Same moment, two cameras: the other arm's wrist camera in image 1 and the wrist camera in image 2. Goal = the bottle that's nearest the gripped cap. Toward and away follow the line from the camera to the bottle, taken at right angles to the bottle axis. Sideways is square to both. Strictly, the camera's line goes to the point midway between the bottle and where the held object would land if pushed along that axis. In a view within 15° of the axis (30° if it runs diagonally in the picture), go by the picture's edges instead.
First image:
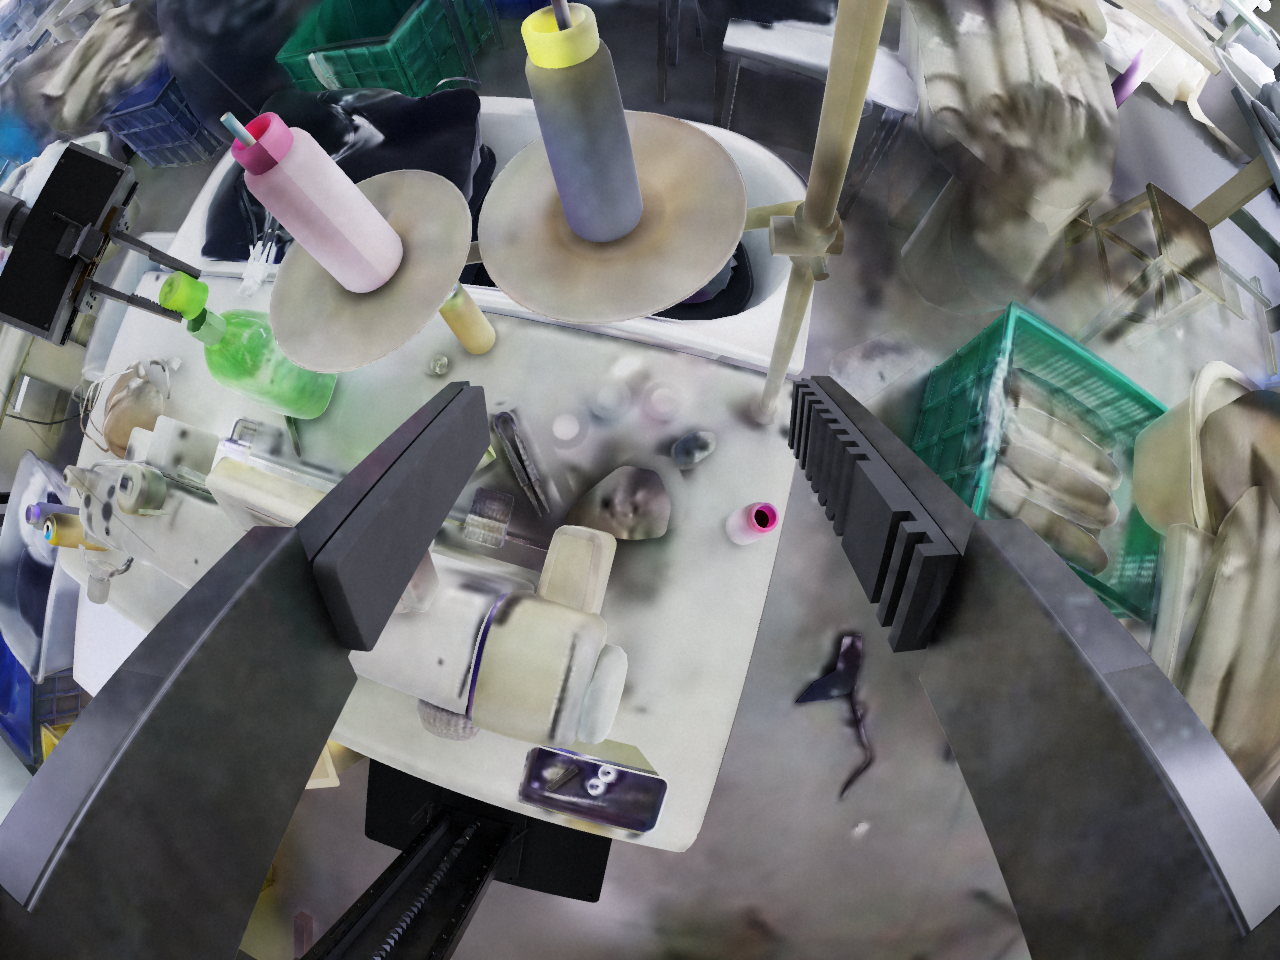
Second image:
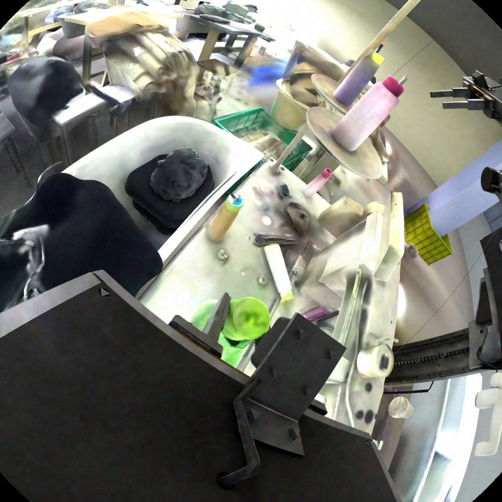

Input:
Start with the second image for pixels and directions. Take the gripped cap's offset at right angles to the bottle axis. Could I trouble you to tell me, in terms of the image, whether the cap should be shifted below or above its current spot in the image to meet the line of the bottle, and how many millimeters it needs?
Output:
Below, 13 mm

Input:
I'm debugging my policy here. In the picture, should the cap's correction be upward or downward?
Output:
Downward

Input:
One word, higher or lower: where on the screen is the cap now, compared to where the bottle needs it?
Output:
higher

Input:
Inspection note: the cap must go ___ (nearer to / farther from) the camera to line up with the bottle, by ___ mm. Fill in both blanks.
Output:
Farther from, 4 mm

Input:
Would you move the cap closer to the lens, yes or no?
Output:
No
